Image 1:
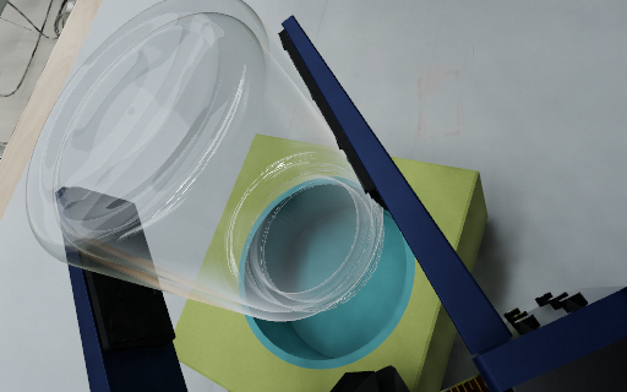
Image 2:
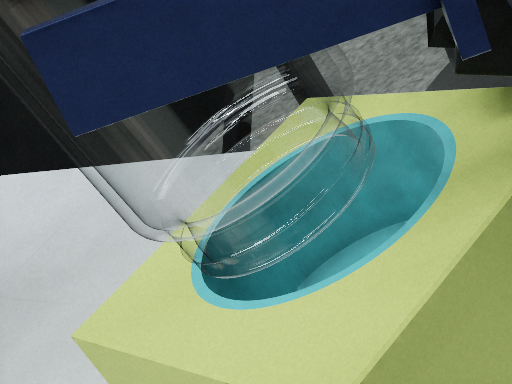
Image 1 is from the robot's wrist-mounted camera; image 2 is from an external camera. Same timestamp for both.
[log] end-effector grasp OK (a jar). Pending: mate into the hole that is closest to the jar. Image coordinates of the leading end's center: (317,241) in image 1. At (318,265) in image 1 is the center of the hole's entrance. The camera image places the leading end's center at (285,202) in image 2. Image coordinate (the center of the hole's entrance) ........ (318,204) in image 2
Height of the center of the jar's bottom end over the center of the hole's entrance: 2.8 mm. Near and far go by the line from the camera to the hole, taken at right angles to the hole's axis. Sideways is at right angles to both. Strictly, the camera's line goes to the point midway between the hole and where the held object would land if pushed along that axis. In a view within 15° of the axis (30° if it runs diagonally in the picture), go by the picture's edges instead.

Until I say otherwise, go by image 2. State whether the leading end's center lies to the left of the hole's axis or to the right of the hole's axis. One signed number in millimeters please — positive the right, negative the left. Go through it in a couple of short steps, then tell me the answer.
Leading end at (285,202), hole at (318,204)
Gap along the axis ≈ 2.8 mm
Pushed straight in, it lands at (290,210)
Its miss has a component of 26.5 px to the left
Scale that way ≈ 3.57 px/mm
Offset = 26.5 / 3.57 = 7.4 mm
So: -7.4
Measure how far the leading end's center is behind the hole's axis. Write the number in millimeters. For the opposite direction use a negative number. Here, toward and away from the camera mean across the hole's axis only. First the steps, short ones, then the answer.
Image 2: leading end at (285,202), hole at (318,204)
Image 1: leading end at (317,241), hole at (318,265)
Let g be the gap along the axis, d the offset away from image 2's camera, and s the offset to the right in image 2
s ≈ -7.4 mm
In image 2 it looks 5.5 mm out along the axis: 0.9 g + 0.44 d + 0.01 s = 5.5
In image 1 it looks -9.3 mm across the axis (down is positive): -0.91 d + 0.42 s = -9.3
Solving: g = 2.9 mm, d = 6.8 mm
So: 6.8
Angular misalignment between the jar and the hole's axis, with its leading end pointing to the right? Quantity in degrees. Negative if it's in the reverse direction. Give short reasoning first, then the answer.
Leading end at (285,202)
30 mm back along its center line: (223,123)
If it were straight, that would be at (231,118)
The difference has a component of 9.4 px to the left
At about 3.69 px/mm, that's 9.4 / 3.69 = 2.5 mm
Its tail end leans asin(2.5 / 30) = 5° that way, so its leading end points to the right
So: 5
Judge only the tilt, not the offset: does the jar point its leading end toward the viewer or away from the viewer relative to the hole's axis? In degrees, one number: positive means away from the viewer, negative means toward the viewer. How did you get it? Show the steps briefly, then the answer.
If it were straight, the jar would be seen about 65° from end-on
It's seen about 66° from end-on
Its tail end leans 66 - 65 = 1° away from the viewer, so its leading end points toward the viewer
So: -1
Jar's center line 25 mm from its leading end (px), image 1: (289,220)
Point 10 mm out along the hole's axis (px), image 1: (308,260)
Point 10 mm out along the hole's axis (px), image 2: (300,177)
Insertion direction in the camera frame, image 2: [0.50, 0.76, 0.41]
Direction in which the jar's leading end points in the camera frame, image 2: [0.58, 0.72, 0.38]
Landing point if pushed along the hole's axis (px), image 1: (320,242)
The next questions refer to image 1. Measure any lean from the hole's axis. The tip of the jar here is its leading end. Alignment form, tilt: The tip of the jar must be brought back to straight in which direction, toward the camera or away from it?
The tip must be brought back 4° away from the camera.
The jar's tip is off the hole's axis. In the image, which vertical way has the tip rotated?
Down
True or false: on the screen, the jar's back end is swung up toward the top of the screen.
True
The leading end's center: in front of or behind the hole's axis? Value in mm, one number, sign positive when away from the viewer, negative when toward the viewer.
4.4
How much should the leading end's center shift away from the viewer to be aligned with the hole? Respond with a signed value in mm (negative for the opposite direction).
-4.4
